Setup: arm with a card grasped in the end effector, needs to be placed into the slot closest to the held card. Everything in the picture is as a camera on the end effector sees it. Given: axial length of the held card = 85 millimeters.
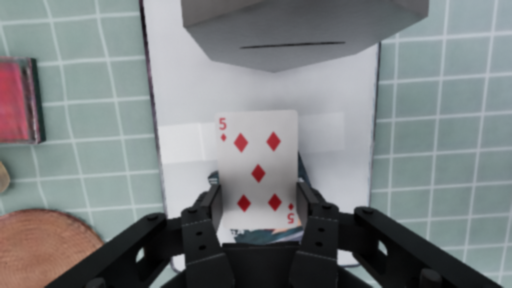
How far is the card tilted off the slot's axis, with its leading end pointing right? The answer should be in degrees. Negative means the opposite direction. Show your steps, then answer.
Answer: Leading end at (256, 111)
50 mm back along its center line: (258, 183)
If it were straight, that would be at (259, 183)
The difference has a component of 1.2 px left
At about 1.42 px/mm, that's 1.2 / 1.42 = 0.8 mm
Its back end leans asin(0.8 / 50) = 1° that way, so its leading end points right
Answer: 1
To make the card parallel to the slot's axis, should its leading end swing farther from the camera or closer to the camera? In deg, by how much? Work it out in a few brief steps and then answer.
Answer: Leading end at (256, 111)
50 mm back along its center line: (258, 183)
If it were straight, that would be at (259, 183)
The difference has a component of 0.5 px farther from the camera
At about 0.51 px/mm, that's 0.5 / 0.51 = 1.0 mm
Its back end leans asin(1.0 / 50) = 1° that way, so its leading end points closer to the camera
Answer: 1° farther
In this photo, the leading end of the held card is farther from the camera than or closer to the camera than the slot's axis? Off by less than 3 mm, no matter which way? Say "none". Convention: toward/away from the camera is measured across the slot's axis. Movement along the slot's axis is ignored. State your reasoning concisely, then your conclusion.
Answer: Leading end at (256, 111), slot at (292, 44)
Gap along the axis ≈ 34.6 mm
Pushed straight in, it lands at (253, 55)
Its miss has a component of 7.8 px farther from the camera
Scale that way ≈ 0.46 px/mm
Offset = 7.8 / 0.46 = 17.0 mm
Answer: Farther
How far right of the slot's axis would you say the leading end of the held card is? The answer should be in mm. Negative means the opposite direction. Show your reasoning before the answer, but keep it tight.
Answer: Leading end at (256, 111), slot at (292, 44)
Gap along the axis ≈ 34.6 mm
Pushed straight in, it lands at (253, 55)
Its miss has a component of 39.6 px left
Scale that way ≈ 1.71 px/mm
Offset = 39.6 / 1.71 = 23.2 mm
Answer: -23.2
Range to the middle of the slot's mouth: 12.8 cm
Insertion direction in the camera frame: [-0.05, -0.99, -0.16]
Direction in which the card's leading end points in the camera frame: [-0.03, -0.98, -0.18]
